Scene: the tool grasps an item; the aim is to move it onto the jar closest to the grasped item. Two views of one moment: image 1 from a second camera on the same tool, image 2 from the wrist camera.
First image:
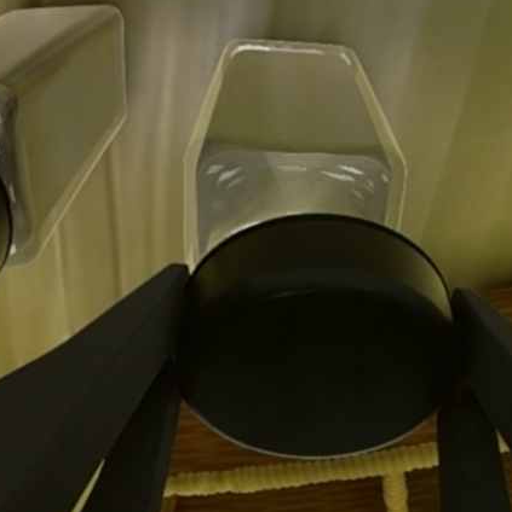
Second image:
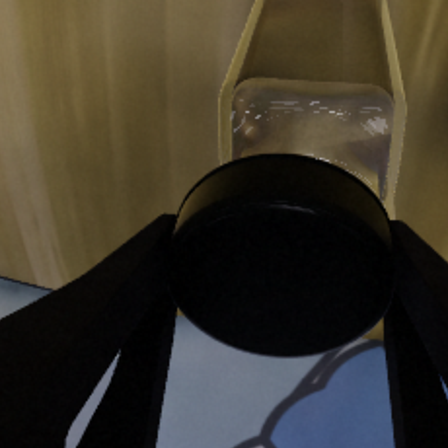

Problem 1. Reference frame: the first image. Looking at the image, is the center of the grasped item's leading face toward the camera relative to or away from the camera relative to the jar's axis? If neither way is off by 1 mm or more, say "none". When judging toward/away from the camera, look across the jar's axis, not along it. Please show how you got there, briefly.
The first image: leading end at (315, 322), jar at (291, 307)
The second image: leading end at (283, 244), jar at (304, 227)
Let g be the gap along the axis, d the offset away from the first image's camera, and s the offset to the right in the first image
s ≈ 3.9 mm
In the first image it looks 2.4 mm out along the axis: 0.63 g + 0.77 d - 0.02 s = 2.4
In the second image it looks 3.7 mm out along the axis: 0.7 g - 0.71 d + 0.1 s = 3.7
Solving: g = 4.4 mm, d = -0.4 mm
Answer: none

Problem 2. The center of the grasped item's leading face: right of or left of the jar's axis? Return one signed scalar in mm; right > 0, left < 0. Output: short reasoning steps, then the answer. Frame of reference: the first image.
Leading end at (315, 322), jar at (291, 307)
Gap along the axis ≈ 4.4 mm
Pushed straight on, it lands at (314, 305)
Its miss has a component of 23.4 px right
Scale that way ≈ 5.97 px/mm
Offset = 23.4 / 5.97 = 3.9 mm
Answer: 3.9

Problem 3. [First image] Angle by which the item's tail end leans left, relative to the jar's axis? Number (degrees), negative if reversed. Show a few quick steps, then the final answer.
Leading end at (315, 322)
10 mm back along its center line: (317, 370)
If it were straight, that would be at (318, 366)
The difference has a component of 1.5 px left
At about 6.72 px/mm, that's 1.5 / 6.72 = 0.2 mm
Its tail end leans asin(0.2 / 10) = 1° that way, so its leading end points right
Answer: 1

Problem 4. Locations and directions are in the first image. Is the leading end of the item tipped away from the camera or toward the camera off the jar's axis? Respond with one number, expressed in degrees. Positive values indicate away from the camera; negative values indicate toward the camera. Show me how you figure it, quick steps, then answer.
Leading end at (315, 322)
10 mm back along its center line: (317, 370)
If it were straight, that would be at (318, 366)
The difference has a component of 3.8 px away from the camera
At about 4.68 px/mm, that's 3.8 / 4.68 = 0.8 mm
Its tail end leans asin(0.8 / 10) = 5° that way, so its leading end points toward the camera
Answer: -5

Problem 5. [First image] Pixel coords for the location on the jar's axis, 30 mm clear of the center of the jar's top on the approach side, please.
(293, 453)

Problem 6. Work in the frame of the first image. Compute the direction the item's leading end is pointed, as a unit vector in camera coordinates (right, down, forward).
[0.00, -0.66, 0.75]

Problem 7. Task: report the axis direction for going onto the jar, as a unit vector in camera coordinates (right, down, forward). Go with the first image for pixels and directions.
[-0.02, -0.59, 0.80]

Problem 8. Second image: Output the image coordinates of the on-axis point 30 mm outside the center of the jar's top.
(293, 350)

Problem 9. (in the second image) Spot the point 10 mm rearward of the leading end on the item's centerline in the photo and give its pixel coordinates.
(279, 279)

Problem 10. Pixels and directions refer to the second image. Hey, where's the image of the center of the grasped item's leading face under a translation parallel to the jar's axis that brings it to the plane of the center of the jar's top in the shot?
(285, 228)

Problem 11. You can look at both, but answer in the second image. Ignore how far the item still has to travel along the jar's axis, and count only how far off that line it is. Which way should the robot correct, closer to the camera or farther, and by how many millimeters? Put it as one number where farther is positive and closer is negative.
-1.0 mm
